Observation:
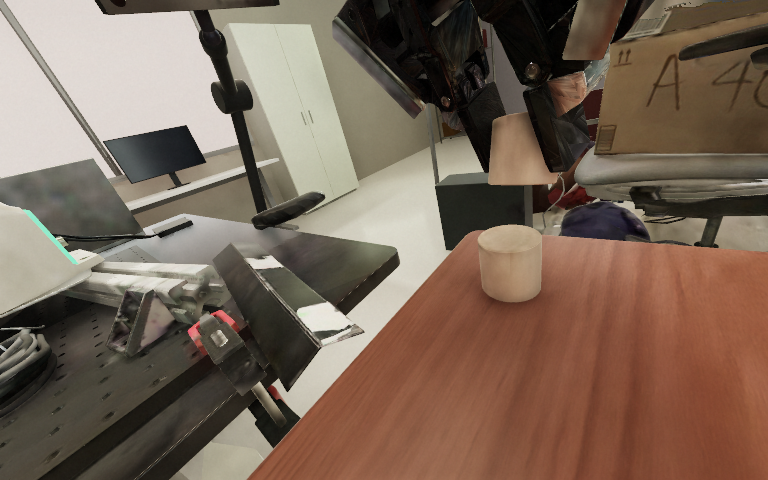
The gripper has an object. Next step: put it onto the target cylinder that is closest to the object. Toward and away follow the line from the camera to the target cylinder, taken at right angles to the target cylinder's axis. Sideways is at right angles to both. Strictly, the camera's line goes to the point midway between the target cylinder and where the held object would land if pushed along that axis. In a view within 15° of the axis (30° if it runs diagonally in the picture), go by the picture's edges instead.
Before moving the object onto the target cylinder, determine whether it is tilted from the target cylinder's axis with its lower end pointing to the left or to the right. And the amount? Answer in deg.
left, 7 deg
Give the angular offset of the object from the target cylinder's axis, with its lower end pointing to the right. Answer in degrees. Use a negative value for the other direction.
-7
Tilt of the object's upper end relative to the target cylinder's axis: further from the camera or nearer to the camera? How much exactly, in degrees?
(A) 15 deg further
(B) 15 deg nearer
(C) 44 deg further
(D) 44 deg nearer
A
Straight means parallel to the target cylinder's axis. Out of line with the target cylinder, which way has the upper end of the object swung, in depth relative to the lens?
Away from the lens
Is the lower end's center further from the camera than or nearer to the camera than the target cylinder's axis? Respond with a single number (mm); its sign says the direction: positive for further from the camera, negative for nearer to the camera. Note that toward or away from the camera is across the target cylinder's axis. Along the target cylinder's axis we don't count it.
+10.4
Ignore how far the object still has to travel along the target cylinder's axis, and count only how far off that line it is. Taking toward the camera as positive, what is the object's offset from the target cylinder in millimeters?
-10.4 mm
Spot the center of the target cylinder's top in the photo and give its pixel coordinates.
(508, 237)
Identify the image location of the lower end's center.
(520, 183)
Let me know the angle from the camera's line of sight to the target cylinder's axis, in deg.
61 deg
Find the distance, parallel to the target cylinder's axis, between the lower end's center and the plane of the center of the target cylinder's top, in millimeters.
23.3 mm
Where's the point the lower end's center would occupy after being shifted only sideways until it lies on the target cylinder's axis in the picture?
(505, 192)
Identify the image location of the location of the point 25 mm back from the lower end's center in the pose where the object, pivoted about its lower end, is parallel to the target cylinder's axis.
(518, 128)
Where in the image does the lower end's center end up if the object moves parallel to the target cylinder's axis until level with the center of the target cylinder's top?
(522, 226)
